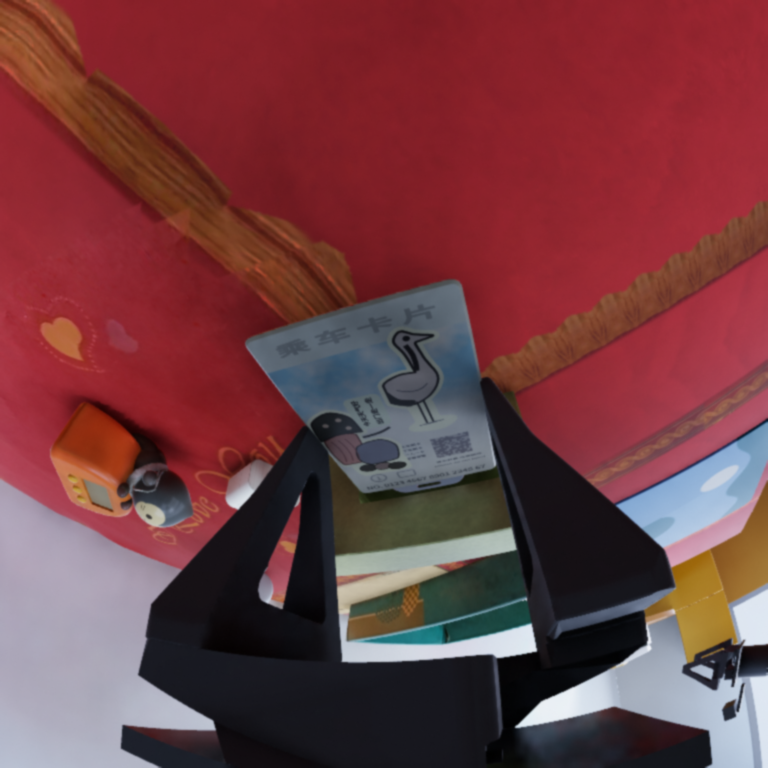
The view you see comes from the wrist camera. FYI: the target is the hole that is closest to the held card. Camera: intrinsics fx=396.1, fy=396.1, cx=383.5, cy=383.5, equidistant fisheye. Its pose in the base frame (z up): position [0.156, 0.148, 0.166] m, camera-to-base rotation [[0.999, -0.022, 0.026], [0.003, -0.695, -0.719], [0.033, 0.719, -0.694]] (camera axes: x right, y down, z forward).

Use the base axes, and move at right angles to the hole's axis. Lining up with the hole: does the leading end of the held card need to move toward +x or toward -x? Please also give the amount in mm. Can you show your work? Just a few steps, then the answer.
Move to the right ≈ -0.4 mm, along [0.92, 0.29, -0.27]
Move away from the viewer ≈ 2.4 mm, along [-0.26, -0.08, -0.96]
x: -0.4 × 0.92 + 2.4 × -0.26 = -1.0 mm
Answer: -x, 1.0 mm
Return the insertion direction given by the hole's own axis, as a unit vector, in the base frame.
[0.30, -0.95, 0.00]
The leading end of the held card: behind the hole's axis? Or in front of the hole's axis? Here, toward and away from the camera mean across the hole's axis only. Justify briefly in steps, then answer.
Leading end at [431, 487], hole at [428, 483]
Gap along the axis ≈ 0.3 mm
Pushed straight in, it lands at [431, 487]
Its miss has a component of 4.9 px toward the viewer
Scale that way ≈ 2.05 px/mm
Offset = 4.9 / 2.05 = 2.4 mm
Answer: in front
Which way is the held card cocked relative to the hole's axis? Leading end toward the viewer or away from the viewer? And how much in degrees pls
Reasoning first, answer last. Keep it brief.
Leading end at [431, 487]
50 mm back along its center line: [397, 420]
If it were straight, that would be at [398, 415]
The difference has a component of 3.6 px toward the viewer
At about 2.41 px/mm, that's 3.6 / 2.41 = 1.5 mm
Its back end leans asin(1.5 / 50) = 2° that way, so its leading end points away from the viewer
Answer: away, 2 deg
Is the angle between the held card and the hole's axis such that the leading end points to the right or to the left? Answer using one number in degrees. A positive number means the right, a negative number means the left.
1
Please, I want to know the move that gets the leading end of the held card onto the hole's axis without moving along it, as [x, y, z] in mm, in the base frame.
[-1.0, -0.3, -2.2]
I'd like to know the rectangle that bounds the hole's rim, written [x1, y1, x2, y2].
[358, 460, 502, 503]
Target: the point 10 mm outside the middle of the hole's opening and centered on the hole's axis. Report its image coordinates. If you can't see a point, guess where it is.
[422, 472]
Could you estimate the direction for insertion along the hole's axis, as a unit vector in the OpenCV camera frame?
[0.30, 0.66, 0.69]
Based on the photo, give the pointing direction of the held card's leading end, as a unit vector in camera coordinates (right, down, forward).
[0.30, 0.63, 0.71]
